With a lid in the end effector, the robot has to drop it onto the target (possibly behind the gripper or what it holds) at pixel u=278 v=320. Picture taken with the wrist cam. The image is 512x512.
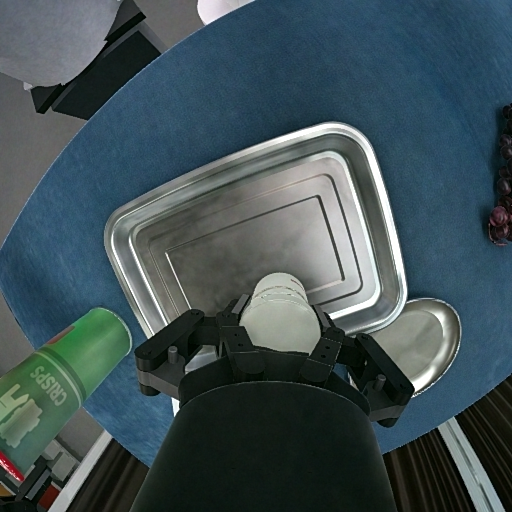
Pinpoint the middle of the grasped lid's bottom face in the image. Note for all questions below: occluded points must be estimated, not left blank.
(279, 330)
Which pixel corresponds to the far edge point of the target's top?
(278, 346)
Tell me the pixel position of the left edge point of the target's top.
(247, 320)
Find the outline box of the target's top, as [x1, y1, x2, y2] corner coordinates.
[247, 292, 310, 346]
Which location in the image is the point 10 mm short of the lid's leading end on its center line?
(278, 338)
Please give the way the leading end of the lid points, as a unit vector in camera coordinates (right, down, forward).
[0.10, -0.23, 0.97]
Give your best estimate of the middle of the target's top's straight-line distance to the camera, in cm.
18.9 cm
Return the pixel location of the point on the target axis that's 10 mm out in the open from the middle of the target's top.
(278, 327)
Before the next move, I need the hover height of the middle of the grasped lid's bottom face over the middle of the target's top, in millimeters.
17 mm
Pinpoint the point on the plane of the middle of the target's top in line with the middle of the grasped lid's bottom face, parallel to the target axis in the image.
(279, 318)
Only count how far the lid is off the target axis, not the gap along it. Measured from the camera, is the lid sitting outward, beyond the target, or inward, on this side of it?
Inward
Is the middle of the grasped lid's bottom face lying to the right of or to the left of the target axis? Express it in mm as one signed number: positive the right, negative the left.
0
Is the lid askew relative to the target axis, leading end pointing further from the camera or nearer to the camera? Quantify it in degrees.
further, 1°
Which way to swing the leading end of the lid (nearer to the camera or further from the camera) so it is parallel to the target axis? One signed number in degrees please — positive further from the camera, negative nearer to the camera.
-1
